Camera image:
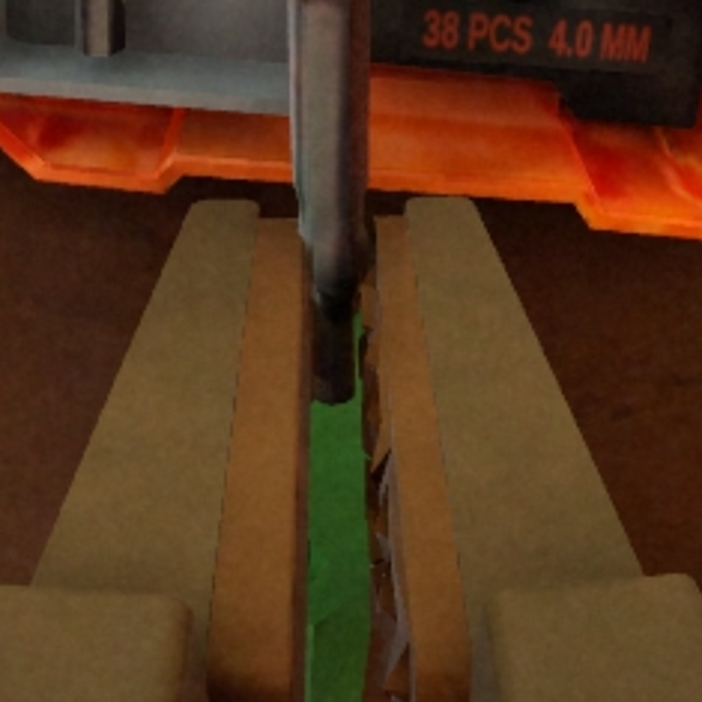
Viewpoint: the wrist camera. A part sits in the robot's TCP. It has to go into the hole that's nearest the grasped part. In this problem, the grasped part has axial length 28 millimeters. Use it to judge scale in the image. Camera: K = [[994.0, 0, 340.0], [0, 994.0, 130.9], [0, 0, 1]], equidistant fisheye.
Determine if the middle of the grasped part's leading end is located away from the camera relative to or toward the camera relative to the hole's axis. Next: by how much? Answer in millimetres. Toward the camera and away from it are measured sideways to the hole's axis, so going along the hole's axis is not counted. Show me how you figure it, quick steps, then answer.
Leading end at [334, 395], hole at [292, 561]
Gap along the axis ≈ 21.1 mm
Pushed straight in, it lands at [319, 596]
Its miss has a component of 33.2 px toward the camera
Scale that way ≈ 9.06 px/mm
Offset = 33.2 / 9.06 = 3.7 mm
Answer: 3.7 mm toward
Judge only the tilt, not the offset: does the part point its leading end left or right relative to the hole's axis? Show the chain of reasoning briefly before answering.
Leading end at [334, 395]
20 mm back along its center line: [330, 118]
If it were straight, that would be at [353, 119]
The difference has a component of 23.5 px left
At about 17.48 px/mm, that's 23.5 / 17.48 = 1.3 mm
Its back end leans asin(1.3 / 20) = 4° that way, so its leading end points right
Answer: Right
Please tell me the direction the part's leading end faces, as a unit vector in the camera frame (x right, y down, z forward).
[0.01, 0.92, 0.39]
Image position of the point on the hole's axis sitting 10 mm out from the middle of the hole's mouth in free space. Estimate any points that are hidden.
[295, 475]
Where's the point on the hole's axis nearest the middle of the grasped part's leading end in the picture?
[301, 360]
